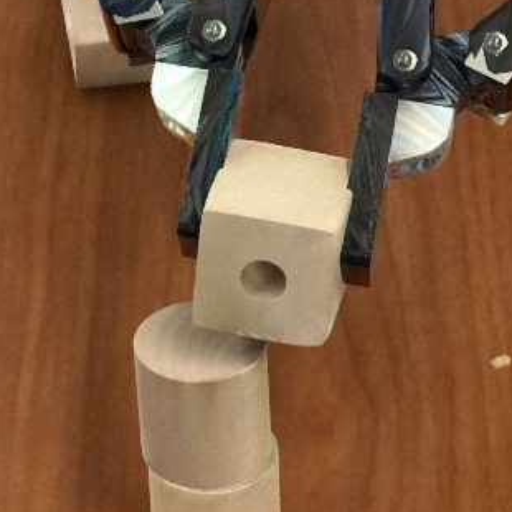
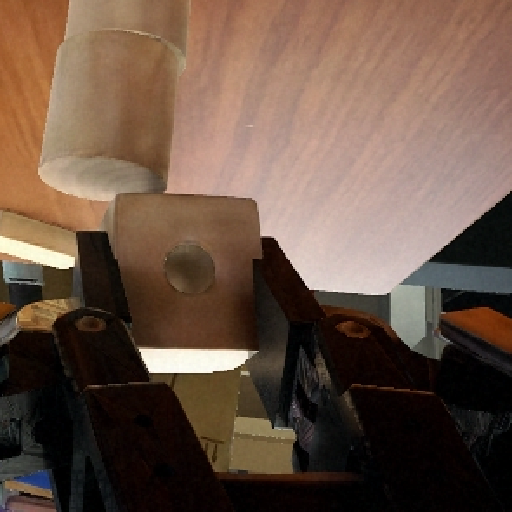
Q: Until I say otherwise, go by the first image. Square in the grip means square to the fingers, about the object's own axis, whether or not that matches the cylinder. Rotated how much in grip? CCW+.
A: -3°
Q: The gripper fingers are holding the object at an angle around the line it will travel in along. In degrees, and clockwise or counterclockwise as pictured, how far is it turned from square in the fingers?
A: 3 degrees, clockwise
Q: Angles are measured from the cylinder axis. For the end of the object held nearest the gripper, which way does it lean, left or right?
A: right
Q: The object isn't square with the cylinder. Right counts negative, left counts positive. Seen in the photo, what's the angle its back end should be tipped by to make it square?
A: 6°
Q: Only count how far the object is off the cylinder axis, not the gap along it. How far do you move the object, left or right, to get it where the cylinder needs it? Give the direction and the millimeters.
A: 16 mm left
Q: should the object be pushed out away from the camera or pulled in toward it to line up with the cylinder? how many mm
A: pulled in toward the camera, 2 mm
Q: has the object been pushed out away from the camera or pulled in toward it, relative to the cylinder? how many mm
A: pushed out away from the camera, 2 mm
